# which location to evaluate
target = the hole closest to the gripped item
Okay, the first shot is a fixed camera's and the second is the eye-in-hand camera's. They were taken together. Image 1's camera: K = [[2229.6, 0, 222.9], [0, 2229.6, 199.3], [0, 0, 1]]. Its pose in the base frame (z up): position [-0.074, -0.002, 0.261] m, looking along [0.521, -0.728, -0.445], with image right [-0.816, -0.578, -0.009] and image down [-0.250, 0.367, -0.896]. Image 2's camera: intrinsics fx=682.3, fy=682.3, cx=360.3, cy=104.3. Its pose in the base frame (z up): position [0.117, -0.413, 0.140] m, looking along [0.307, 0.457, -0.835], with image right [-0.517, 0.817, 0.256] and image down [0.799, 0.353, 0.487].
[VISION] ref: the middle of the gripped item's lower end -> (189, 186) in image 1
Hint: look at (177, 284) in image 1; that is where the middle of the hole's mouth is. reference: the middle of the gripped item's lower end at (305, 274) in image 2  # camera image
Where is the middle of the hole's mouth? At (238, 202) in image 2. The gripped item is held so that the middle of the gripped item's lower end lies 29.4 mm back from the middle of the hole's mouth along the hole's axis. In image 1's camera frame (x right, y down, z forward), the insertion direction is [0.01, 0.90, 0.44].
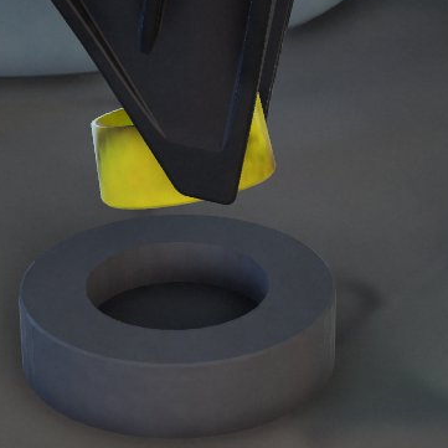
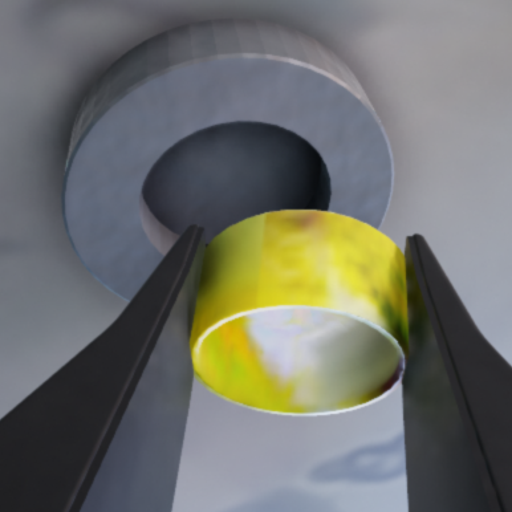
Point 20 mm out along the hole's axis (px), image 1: (175, 205)
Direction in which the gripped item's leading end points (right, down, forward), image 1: [0.18, 0.96, 0.19]
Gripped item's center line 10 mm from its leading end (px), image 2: (302, 323)
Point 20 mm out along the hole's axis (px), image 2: (249, 264)
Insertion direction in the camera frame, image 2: [-0.26, -0.49, 0.83]
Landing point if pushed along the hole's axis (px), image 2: (280, 181)
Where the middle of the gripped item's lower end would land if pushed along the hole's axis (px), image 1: (191, 305)
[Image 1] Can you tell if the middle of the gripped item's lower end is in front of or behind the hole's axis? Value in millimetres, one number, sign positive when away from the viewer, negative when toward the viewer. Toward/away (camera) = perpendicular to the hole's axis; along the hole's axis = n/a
-9.7
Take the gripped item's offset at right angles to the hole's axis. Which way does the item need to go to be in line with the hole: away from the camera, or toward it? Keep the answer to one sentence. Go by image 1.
It needs to go away from the camera.
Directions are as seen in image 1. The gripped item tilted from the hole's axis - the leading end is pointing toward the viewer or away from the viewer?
Toward
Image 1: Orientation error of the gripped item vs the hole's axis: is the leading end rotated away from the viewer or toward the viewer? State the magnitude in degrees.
15° toward
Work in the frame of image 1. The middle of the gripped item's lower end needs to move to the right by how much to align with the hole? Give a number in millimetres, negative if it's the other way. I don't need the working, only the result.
-3.2
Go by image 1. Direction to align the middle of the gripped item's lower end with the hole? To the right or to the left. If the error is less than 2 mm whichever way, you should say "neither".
Left
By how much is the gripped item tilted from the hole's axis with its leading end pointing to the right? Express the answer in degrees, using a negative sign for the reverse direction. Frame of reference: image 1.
9
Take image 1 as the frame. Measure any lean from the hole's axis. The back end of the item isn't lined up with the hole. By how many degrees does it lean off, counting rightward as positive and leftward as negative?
-9°
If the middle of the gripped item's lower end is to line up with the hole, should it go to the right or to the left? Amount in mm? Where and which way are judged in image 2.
9.8 mm left
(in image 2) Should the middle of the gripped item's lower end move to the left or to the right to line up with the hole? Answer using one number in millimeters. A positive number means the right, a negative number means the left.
-9.8
